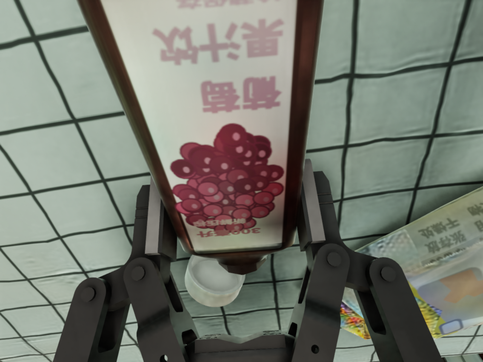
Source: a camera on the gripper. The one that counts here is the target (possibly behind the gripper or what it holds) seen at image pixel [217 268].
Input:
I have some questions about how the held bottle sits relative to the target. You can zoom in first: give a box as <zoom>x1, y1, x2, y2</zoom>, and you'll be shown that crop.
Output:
<zoom>90, 110, 340, 360</zoom>
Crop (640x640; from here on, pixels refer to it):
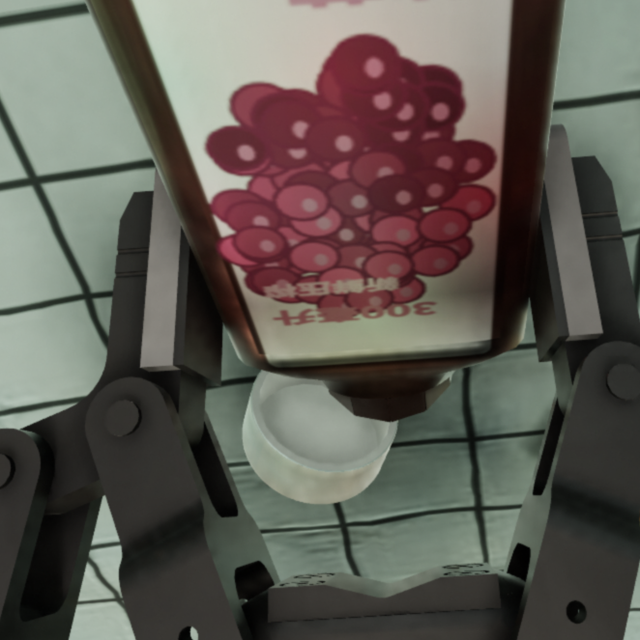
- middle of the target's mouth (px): (325, 404)
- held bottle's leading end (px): (388, 358)
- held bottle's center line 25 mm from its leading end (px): (380, 298)
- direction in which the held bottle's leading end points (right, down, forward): [0.07, 0.68, 0.73]
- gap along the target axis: 1.96 cm
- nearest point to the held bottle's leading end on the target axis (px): (344, 351)
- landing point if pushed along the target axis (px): (367, 410)
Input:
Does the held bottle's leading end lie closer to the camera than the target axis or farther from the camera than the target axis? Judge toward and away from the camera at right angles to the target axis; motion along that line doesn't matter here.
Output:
farther
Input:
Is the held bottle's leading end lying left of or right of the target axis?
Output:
right
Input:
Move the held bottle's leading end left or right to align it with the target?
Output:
left
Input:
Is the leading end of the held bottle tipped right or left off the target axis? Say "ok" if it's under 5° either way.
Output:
right
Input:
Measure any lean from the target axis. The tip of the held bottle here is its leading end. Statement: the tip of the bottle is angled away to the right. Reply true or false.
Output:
true
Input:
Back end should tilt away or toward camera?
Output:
away
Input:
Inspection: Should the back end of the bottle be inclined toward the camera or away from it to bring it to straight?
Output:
The back end should be inclined 17.7° away from the camera.
